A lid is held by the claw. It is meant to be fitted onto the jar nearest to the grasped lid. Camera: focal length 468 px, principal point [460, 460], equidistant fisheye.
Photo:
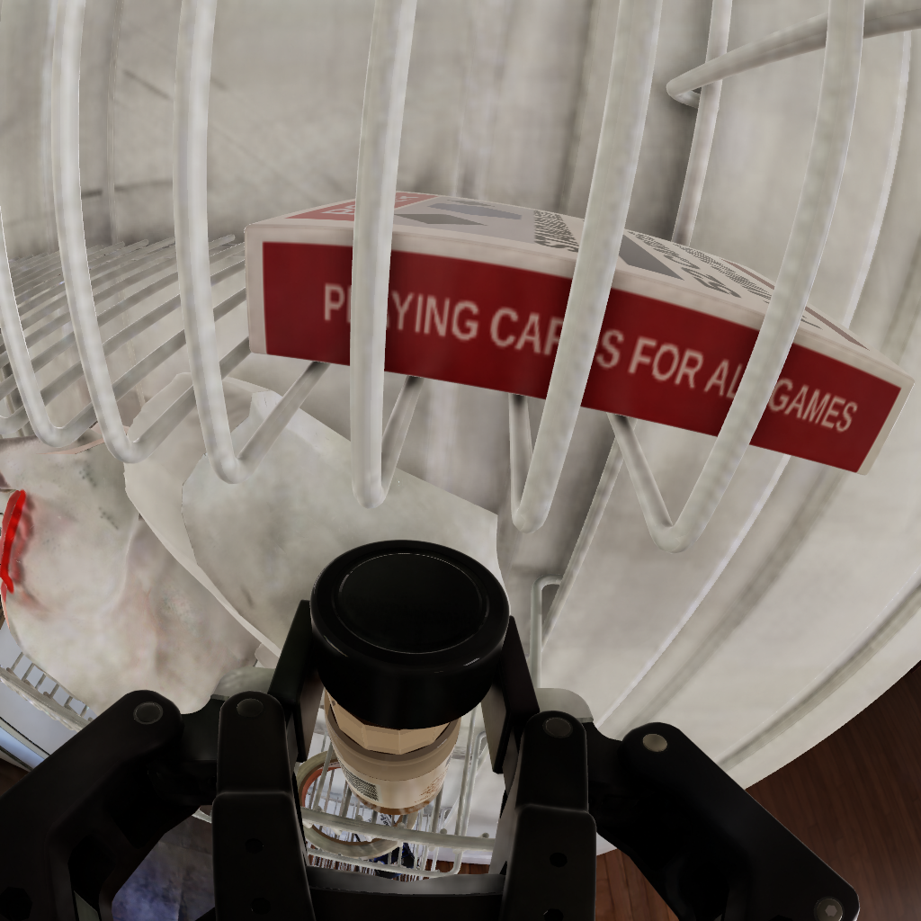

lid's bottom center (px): [406, 655]
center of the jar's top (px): [392, 672]
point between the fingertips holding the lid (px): [406, 637]
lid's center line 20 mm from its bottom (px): [410, 595]
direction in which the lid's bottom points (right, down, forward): [-0.12, 0.90, 0.41]
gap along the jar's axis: 15.9 mm
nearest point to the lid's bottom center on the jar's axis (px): [392, 642]
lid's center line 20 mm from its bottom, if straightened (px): [408, 607]
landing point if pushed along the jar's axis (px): [404, 684]
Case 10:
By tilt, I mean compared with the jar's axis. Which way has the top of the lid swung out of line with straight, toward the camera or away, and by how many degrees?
Away from the camera, 10°
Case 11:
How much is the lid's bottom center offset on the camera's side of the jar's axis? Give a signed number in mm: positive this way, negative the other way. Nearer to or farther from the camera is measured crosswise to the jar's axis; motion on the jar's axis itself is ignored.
3.7
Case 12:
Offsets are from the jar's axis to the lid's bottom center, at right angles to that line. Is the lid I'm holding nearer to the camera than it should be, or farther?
It's nearer than it should be.
